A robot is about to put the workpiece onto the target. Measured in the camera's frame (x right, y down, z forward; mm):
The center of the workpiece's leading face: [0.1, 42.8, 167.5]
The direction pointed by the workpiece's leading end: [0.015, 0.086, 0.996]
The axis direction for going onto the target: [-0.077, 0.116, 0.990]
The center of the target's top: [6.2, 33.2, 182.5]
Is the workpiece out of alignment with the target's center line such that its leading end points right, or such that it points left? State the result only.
Right

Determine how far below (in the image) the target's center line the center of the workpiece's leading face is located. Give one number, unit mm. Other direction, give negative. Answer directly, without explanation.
11.2

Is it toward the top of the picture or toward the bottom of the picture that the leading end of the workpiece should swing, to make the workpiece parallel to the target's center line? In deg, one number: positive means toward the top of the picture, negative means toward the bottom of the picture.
-2

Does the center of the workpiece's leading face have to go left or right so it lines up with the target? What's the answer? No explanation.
Right
